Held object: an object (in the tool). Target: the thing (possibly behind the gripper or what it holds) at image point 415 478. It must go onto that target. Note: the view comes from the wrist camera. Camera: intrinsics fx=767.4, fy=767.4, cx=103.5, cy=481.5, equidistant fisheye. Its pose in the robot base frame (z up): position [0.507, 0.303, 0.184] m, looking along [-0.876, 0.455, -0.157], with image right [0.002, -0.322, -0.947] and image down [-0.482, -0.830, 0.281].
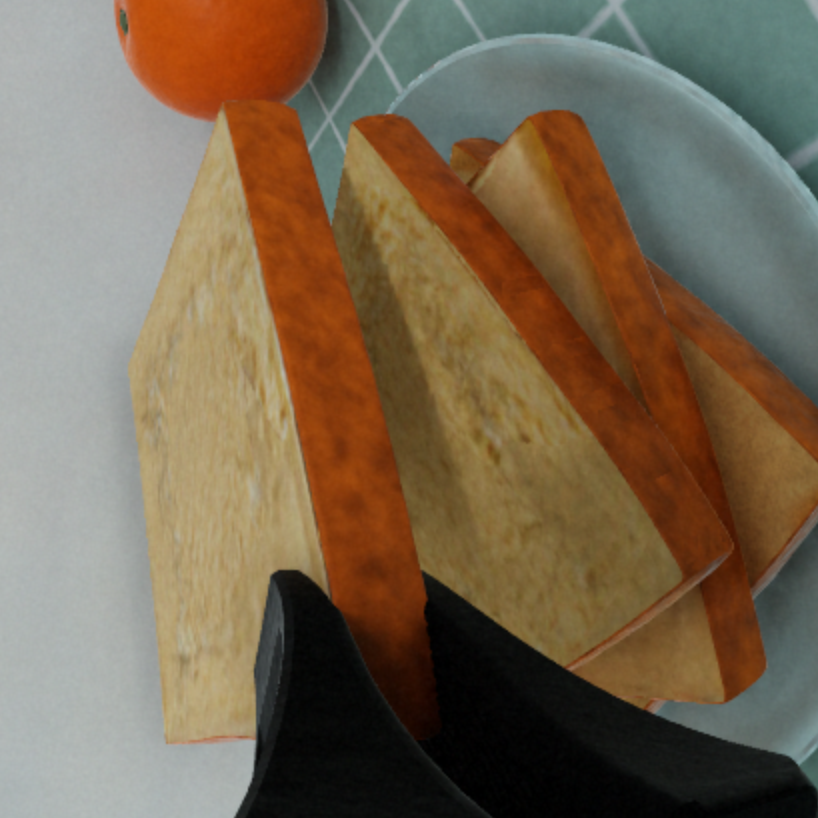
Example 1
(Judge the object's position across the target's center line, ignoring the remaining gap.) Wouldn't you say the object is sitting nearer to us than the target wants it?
No
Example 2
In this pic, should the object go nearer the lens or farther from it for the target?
Nearer
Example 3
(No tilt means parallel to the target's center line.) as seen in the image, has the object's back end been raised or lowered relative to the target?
it's been raised.
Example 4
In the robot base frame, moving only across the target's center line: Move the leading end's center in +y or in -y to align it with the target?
-y
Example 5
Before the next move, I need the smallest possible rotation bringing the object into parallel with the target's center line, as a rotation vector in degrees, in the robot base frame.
[12, -7, 0]
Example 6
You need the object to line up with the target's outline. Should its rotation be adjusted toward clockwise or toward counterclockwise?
It should be adjusted toward counterclockwise.
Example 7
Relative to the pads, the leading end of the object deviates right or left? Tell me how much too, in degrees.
right, 80.5°
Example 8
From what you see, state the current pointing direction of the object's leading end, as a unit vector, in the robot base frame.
[-0.12, -0.21, -0.97]
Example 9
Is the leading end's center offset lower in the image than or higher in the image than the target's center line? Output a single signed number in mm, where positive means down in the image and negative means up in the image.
-12
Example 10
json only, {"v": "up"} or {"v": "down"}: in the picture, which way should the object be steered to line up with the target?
{"v": "down"}
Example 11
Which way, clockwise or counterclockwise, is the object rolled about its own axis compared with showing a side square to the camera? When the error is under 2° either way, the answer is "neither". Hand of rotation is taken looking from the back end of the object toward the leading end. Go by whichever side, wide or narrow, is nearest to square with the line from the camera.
counterclockwise
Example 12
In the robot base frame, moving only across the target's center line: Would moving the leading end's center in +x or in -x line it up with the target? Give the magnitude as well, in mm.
-x, 1 mm
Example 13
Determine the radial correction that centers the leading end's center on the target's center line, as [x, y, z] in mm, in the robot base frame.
[-1.0, -12.0, 0.0]
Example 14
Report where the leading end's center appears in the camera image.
(261, 475)
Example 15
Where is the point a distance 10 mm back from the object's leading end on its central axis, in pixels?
(218, 477)
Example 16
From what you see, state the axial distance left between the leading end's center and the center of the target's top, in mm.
35 mm
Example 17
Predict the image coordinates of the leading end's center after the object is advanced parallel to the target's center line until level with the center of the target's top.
(392, 433)
